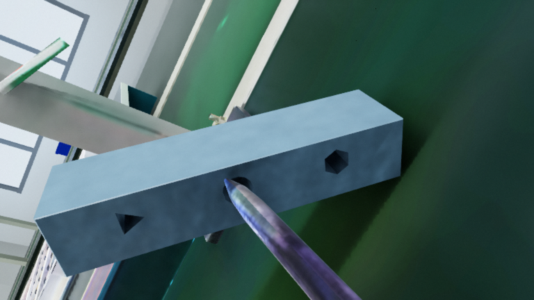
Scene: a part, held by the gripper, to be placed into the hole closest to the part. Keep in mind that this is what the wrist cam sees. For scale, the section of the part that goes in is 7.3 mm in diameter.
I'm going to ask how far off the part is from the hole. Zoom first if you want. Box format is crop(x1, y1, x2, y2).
crop(140, 110, 270, 240)
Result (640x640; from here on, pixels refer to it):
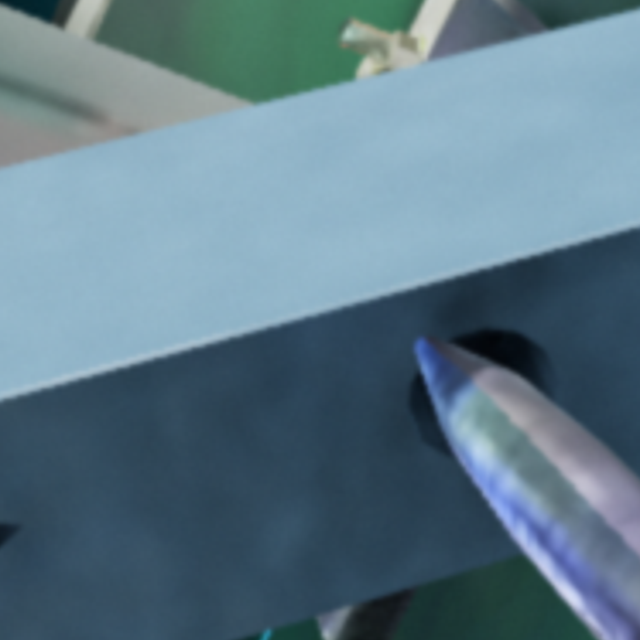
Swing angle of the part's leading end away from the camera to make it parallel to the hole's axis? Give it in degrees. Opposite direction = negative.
-3
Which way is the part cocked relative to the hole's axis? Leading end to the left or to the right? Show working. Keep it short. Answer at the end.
Leading end at (426, 346)
30 mm back along its center line: (595, 530)
If it were straight, that would be at (521, 586)
The difference has a component of 90.2 px to the right
At about 15.69 px/mm, that's 90.2 / 15.69 = 5.7 mm
Its tail end leans asin(5.7 / 30) = 11° that way, so its leading end points to the left
So: left
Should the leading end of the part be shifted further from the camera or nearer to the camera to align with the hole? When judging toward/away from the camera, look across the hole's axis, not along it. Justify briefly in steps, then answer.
Leading end at (426, 346), hole at (483, 395)
Gap along the axis ≈ 2.4 mm
Pushed straight in, it lands at (420, 330)
Its miss has a component of 83.7 px nearer to the camera
Scale that way ≈ 10.37 px/mm
Offset = 83.7 / 10.37 = 8.1 mm
So: further
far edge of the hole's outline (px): (506, 452)
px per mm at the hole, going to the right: 12.5
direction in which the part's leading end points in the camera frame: [-0.45, -0.33, 0.83]
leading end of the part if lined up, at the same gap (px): (490, 411)
